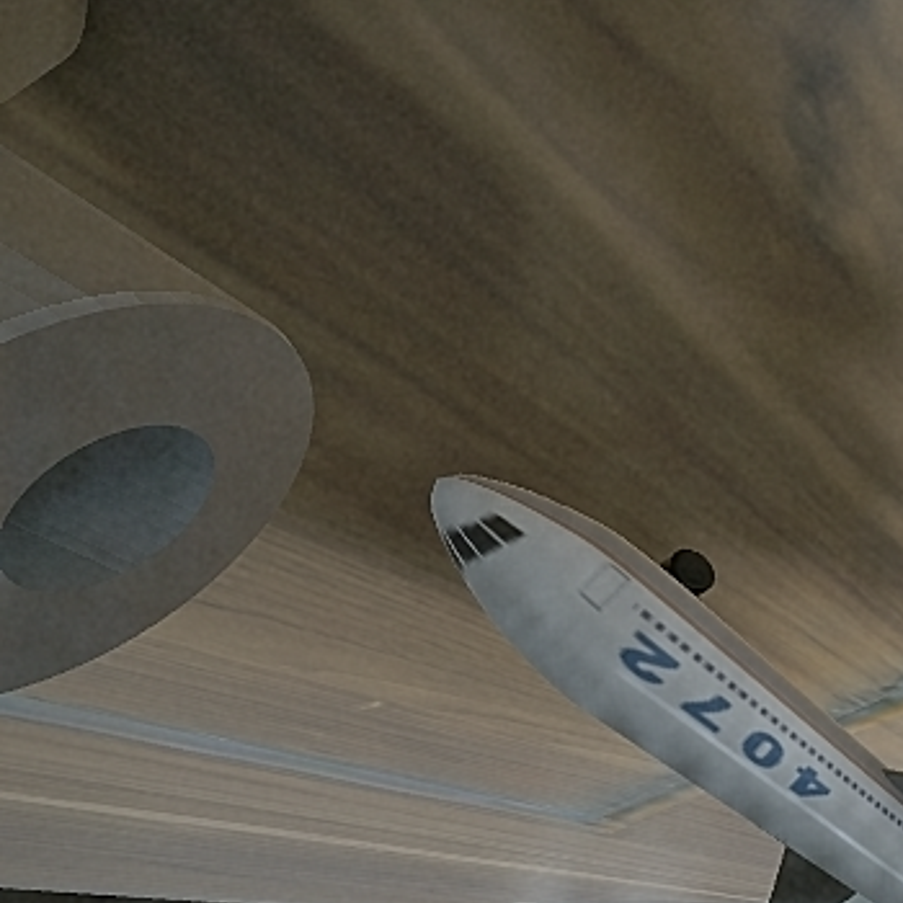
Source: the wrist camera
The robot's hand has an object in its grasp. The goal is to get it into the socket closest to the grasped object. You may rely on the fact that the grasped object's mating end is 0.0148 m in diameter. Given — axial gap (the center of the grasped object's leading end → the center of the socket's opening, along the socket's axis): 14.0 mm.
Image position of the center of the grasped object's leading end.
(437,479)
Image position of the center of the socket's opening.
(119,509)
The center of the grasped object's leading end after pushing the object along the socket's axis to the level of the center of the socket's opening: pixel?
(223,345)
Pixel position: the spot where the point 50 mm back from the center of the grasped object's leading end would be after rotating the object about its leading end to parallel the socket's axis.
(882,756)
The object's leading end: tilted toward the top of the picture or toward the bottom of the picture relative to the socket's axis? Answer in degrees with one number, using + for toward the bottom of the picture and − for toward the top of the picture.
-8.9
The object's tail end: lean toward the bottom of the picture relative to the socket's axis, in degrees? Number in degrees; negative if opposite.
8.9
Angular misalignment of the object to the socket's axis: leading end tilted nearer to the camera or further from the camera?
nearer
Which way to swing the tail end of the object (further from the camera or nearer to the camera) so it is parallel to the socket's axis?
nearer
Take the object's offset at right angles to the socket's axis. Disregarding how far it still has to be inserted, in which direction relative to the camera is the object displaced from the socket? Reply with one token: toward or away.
toward
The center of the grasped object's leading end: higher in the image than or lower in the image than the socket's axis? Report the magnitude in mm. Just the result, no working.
higher, 14.8 mm
